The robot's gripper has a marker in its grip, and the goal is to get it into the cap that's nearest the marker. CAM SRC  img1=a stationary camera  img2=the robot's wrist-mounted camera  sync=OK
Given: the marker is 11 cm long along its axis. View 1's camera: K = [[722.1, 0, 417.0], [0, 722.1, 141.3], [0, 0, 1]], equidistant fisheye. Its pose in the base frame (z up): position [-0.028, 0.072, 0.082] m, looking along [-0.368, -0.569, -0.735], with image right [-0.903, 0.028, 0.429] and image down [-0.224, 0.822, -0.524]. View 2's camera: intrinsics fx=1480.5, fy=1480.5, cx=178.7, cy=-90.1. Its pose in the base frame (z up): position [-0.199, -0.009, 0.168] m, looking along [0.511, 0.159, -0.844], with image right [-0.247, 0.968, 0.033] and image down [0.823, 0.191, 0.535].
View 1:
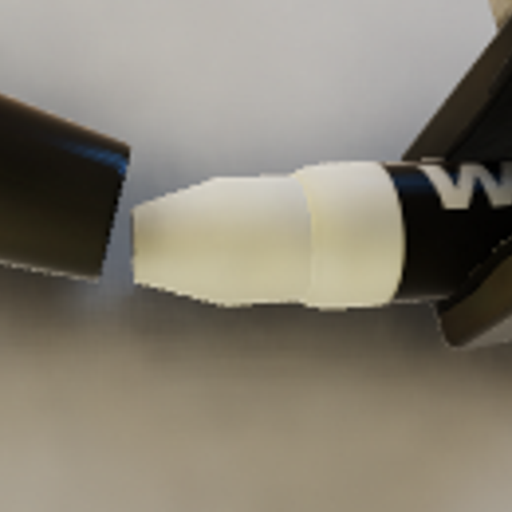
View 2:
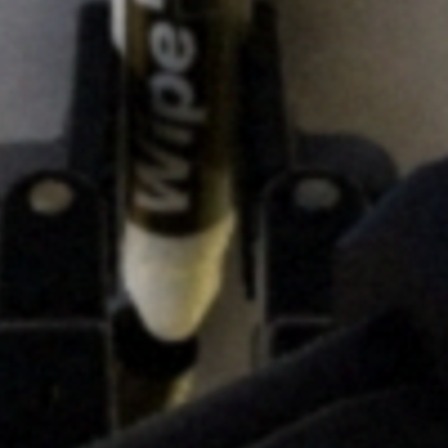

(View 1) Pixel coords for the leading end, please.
(133, 244)
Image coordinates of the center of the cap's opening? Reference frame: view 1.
(111, 212)
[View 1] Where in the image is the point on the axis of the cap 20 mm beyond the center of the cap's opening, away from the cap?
(285, 257)
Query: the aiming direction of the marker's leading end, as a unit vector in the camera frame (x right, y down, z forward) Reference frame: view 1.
[-0.90, 0.00, -0.43]
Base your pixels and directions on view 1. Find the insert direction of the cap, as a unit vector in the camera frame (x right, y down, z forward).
[-0.90, -0.27, -0.35]
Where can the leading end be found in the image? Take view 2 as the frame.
(171, 319)
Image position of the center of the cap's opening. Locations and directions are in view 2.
(153, 341)
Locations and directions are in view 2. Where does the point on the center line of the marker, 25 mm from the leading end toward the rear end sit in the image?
(174, 208)
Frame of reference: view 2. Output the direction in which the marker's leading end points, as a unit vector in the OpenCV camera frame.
[-0.02, 0.81, 0.59]
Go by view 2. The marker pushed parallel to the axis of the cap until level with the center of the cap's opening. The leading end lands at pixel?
(165, 332)
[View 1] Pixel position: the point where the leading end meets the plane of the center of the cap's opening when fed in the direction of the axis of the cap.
(106, 237)
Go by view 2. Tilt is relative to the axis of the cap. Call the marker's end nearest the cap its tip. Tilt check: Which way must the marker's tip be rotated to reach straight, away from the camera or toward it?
The tip must be rotated 10° toward the camera.
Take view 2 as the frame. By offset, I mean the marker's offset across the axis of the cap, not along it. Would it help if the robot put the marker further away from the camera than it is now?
No
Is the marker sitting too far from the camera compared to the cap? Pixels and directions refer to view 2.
Yes
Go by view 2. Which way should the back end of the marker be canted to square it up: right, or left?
It should be canted right.
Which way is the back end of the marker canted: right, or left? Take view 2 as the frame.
It's canted left.
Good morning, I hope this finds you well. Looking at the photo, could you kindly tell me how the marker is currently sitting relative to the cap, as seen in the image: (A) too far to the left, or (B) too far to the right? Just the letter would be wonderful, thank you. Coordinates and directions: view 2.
B
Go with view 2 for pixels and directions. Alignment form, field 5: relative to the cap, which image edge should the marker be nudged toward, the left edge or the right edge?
Left edge
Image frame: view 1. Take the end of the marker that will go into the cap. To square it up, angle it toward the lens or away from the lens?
Away from the lens
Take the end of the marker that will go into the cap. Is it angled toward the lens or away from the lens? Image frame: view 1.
Toward the lens
